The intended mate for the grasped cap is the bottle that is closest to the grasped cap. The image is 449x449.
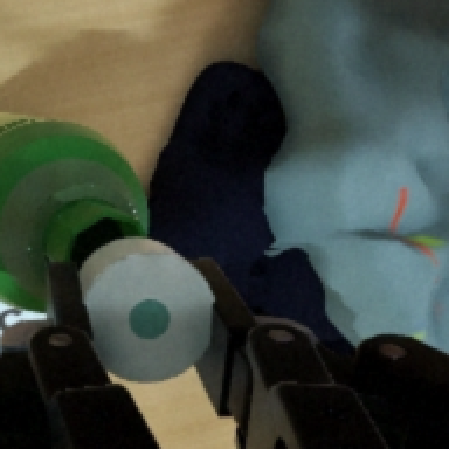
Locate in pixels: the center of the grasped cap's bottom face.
(132, 295)
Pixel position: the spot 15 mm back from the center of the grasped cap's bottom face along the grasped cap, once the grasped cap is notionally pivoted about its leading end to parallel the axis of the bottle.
(156, 314)
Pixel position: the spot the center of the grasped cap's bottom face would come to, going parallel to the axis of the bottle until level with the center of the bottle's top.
(122, 288)
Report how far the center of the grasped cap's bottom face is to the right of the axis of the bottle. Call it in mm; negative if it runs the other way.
4
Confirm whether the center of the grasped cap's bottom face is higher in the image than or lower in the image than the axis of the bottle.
lower
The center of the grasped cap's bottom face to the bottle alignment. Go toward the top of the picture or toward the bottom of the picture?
up
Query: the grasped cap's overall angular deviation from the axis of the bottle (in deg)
11
